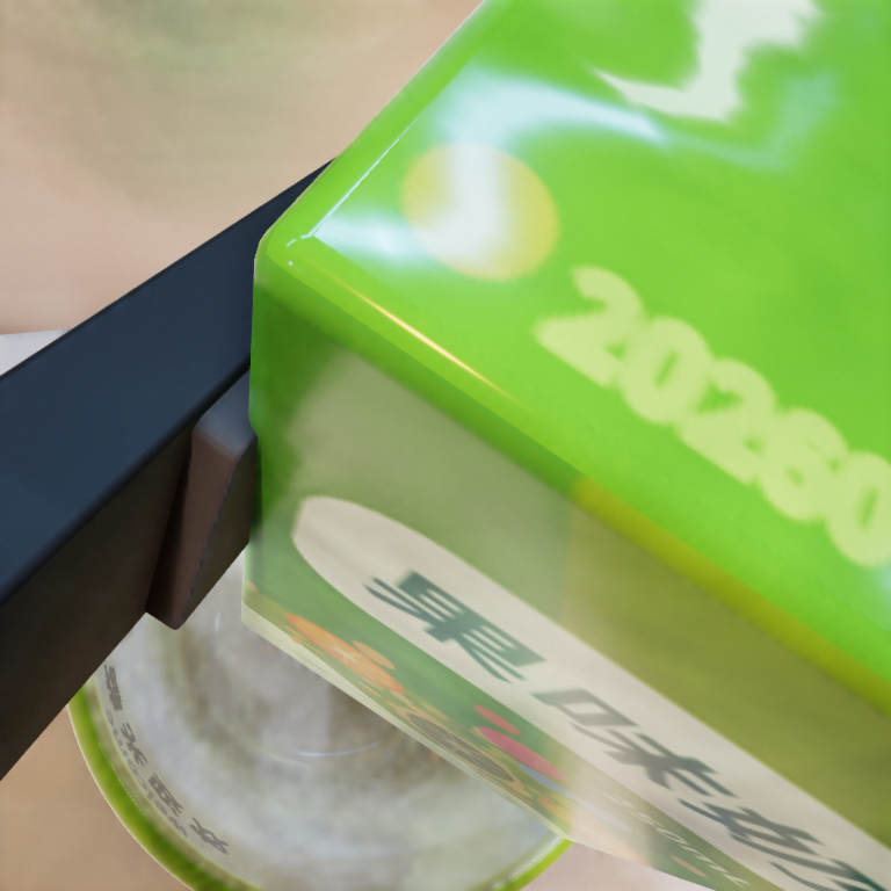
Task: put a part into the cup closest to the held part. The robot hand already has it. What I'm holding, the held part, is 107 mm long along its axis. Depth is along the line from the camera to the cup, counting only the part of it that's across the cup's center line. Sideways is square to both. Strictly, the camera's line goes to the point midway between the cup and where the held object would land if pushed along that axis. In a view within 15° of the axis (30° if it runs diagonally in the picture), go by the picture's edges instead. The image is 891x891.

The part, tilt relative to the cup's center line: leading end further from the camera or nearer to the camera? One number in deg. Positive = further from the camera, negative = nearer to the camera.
+5

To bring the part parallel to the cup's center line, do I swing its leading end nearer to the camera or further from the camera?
nearer

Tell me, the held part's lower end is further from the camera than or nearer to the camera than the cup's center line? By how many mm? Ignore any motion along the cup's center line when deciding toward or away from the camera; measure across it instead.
6 mm further

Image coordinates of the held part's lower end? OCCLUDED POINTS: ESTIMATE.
(464, 622)

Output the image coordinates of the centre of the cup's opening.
(393, 591)

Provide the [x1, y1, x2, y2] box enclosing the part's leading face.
[236, 428, 663, 840]

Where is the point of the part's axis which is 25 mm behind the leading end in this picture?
(511, 601)

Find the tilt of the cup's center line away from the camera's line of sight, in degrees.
18

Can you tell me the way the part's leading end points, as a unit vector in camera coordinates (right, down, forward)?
[-0.25, 0.33, 0.91]

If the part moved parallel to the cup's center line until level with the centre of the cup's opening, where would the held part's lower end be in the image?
(448, 629)
